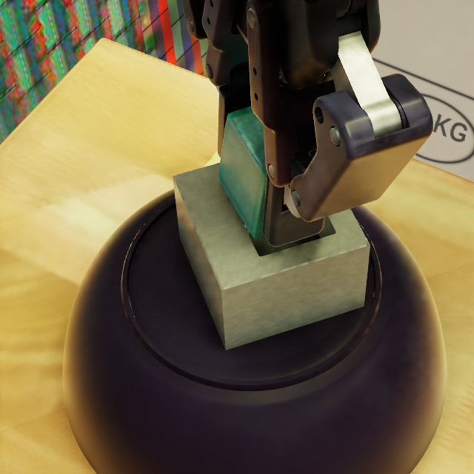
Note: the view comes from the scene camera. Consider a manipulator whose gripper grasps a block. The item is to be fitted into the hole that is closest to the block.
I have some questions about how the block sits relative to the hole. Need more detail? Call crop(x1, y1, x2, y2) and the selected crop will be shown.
crop(140, 100, 400, 360)
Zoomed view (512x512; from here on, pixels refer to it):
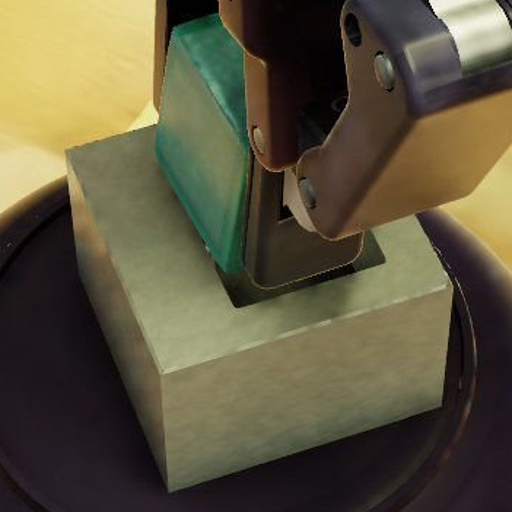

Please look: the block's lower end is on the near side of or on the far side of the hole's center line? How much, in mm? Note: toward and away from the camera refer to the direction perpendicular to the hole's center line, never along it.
0 mm

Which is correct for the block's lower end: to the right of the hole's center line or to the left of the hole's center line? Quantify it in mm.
5 mm left

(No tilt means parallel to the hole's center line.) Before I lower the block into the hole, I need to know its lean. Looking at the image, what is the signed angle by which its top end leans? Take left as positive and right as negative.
-6°

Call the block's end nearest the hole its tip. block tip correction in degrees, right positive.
6

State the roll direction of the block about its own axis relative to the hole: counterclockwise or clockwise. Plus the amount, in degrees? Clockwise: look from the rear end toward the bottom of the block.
6° counterclockwise

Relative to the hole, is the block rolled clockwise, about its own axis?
no

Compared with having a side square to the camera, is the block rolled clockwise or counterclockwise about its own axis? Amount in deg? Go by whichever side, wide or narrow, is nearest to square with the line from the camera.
32° counterclockwise

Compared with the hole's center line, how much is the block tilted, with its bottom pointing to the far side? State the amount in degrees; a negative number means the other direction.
-2
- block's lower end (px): (245, 197)
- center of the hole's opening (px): (274, 210)
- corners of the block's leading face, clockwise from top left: (150, 155), (266, 122), (344, 240), (224, 277)
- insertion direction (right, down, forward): [0.03, 0.62, 0.79]
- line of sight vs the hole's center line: 40°
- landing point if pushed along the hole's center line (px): (246, 210)
